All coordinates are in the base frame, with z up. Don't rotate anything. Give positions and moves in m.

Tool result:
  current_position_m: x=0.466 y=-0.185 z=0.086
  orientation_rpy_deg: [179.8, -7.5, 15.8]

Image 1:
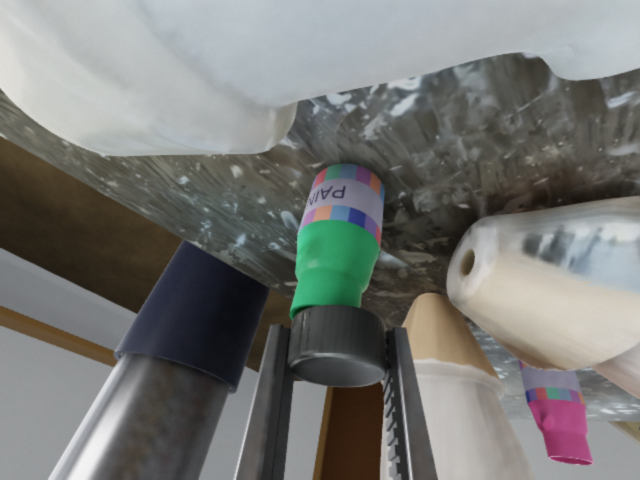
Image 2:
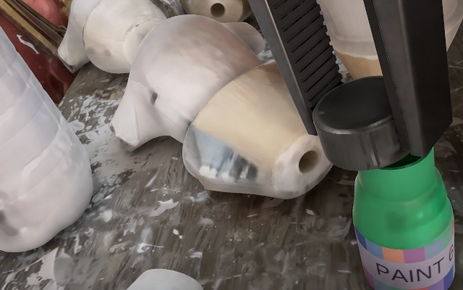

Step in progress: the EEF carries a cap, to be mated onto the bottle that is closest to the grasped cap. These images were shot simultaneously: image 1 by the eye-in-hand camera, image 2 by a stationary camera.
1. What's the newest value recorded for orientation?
[179.8, -7.5, 15.8]

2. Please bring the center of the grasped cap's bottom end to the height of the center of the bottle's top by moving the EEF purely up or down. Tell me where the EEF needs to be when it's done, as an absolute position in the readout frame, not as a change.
x=0.466 y=-0.185 z=0.083

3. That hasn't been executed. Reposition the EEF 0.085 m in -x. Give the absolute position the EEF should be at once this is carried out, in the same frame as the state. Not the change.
x=0.381 y=-0.185 z=0.086
